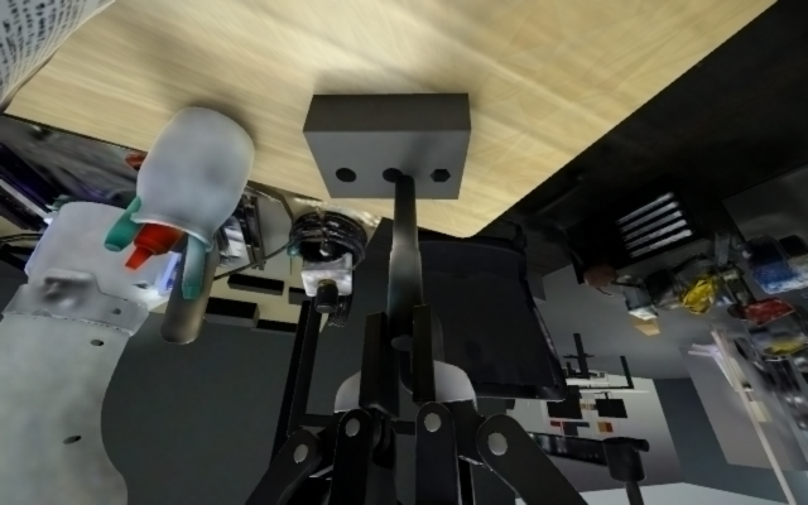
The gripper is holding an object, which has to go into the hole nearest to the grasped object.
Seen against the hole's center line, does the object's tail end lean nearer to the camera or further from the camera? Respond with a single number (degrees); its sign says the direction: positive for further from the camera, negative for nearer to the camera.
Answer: -20

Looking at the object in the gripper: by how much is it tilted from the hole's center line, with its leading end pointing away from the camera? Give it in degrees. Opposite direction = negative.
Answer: 20

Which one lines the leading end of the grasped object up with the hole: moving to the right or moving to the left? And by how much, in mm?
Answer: left, 9.9 mm

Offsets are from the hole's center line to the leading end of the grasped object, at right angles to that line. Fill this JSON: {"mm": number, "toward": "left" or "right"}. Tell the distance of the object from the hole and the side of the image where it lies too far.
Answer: {"mm": 9.9, "toward": "right"}

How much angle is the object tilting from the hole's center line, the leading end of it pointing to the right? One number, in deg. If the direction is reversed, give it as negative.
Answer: -1

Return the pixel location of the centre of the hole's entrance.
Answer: (392, 175)

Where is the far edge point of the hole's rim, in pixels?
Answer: (392, 182)

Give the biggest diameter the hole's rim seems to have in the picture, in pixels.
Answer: 21 px

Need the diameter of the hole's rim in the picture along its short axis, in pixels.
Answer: 15 px

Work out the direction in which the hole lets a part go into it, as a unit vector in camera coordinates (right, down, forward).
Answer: [0.05, -0.89, 0.46]

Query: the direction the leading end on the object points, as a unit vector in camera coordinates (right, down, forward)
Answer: [0.00, -0.68, 0.74]

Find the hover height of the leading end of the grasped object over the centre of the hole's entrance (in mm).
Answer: 7.4 mm

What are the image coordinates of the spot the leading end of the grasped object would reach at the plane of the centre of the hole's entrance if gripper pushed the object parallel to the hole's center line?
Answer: (405, 175)
